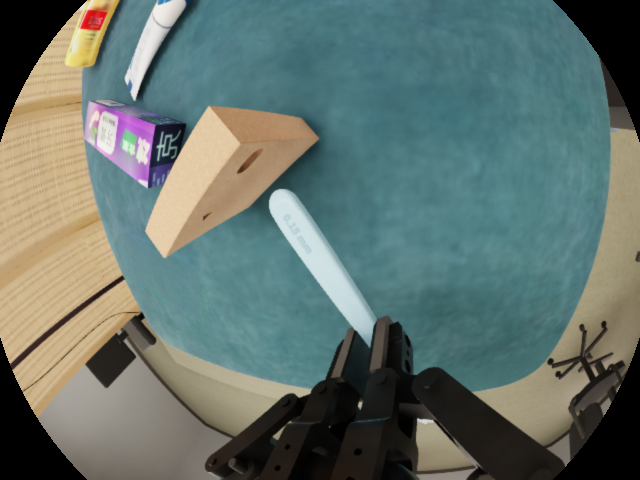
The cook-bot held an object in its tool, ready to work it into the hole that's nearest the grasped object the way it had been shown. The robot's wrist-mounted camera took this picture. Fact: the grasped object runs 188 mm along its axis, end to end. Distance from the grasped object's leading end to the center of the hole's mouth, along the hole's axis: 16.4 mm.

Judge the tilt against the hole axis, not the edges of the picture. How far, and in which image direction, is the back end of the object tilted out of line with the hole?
7° to the left

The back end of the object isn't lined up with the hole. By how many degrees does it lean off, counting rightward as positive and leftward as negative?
-7°

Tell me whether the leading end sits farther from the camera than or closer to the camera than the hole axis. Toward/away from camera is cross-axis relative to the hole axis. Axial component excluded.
Farther

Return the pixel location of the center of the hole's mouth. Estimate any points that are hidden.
(249, 161)

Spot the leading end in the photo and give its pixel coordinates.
(275, 191)

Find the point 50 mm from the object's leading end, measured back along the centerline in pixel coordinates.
(333, 280)

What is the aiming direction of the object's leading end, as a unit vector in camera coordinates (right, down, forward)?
[-0.54, -0.83, -0.15]

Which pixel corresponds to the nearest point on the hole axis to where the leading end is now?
(273, 189)

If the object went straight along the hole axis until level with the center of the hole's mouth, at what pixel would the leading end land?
(252, 164)
